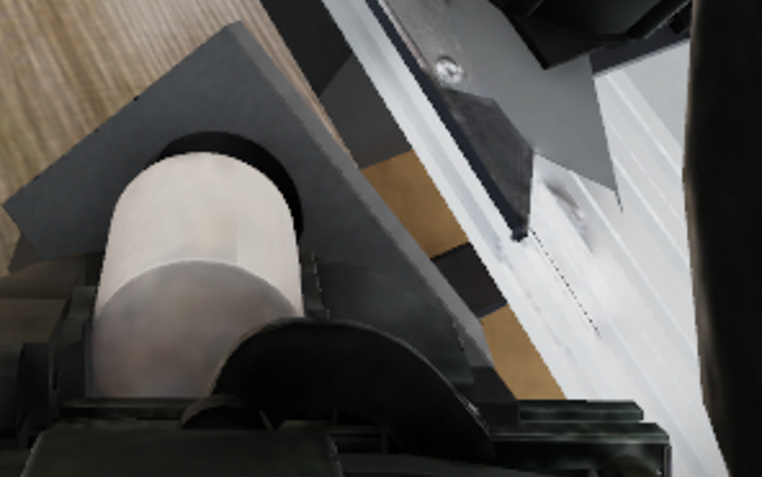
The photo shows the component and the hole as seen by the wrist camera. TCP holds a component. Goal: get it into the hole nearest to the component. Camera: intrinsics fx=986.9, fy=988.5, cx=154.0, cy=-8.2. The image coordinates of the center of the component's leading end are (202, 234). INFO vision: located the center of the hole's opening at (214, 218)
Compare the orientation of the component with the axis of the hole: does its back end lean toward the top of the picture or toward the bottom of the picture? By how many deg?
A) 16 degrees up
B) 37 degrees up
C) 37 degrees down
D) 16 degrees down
D

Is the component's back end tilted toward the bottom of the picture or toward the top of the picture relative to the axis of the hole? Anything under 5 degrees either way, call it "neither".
Down

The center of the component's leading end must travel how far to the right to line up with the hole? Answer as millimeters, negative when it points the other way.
0.1

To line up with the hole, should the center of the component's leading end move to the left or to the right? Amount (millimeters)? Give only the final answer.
Right, 0.1 mm

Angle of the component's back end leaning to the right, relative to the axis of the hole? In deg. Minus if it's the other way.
8

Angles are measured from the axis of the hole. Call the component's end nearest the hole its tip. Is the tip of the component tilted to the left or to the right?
The tip is tilted to the left.

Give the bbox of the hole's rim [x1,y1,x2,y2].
[129, 131, 302, 305]

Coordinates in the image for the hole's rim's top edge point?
(214, 131)

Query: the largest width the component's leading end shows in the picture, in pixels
182 px

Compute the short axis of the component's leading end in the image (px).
161 px

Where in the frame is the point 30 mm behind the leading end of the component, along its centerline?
(199, 355)

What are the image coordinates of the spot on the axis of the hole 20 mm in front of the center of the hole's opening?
(195, 250)

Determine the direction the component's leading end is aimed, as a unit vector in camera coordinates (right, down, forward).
[0.06, -0.28, 0.96]

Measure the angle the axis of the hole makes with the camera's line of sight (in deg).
16 degrees

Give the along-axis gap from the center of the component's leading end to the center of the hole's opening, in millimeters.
13.3 mm

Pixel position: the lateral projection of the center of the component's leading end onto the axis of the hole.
(202, 238)

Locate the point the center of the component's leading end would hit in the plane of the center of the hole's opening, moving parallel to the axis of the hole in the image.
(214, 215)
